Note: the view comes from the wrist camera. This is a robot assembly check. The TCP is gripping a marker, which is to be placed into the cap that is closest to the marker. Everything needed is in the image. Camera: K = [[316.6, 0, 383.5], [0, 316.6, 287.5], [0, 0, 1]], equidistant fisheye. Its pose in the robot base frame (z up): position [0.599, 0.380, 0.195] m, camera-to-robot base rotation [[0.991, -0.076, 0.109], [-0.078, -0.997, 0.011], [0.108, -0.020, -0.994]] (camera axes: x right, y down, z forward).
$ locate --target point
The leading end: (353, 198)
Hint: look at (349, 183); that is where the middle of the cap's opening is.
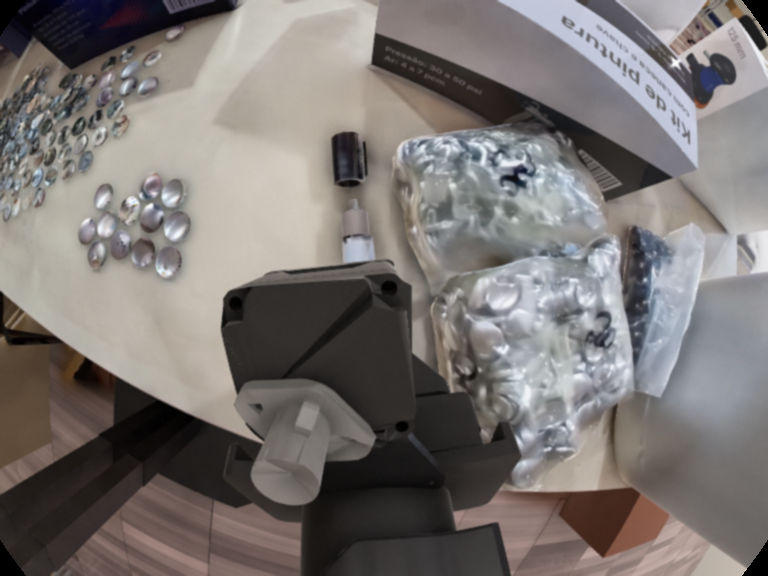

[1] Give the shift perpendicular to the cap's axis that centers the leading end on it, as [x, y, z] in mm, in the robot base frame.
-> [-1.6, 0.0, -2.0]
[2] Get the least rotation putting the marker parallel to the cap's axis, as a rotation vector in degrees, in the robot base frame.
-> [1, 0, -1]
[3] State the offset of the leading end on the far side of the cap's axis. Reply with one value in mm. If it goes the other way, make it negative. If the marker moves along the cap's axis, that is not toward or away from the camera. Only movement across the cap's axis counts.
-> -2.0
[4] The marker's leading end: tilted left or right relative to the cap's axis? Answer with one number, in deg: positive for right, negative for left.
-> -1
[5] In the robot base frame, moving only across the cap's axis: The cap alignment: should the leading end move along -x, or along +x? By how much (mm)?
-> -x, 1.6 mm
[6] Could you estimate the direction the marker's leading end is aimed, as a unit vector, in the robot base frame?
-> [-0.02, 1.00, 0.00]
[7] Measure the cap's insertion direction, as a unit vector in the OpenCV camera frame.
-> [-0.08, -1.00, 0.00]
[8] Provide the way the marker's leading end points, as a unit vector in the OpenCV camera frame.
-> [-0.10, -1.00, 0.01]
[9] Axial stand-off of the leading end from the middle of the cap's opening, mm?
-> 10.6 mm
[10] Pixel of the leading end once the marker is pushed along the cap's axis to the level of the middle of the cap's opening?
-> (352, 182)
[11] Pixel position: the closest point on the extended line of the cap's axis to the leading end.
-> (350, 199)
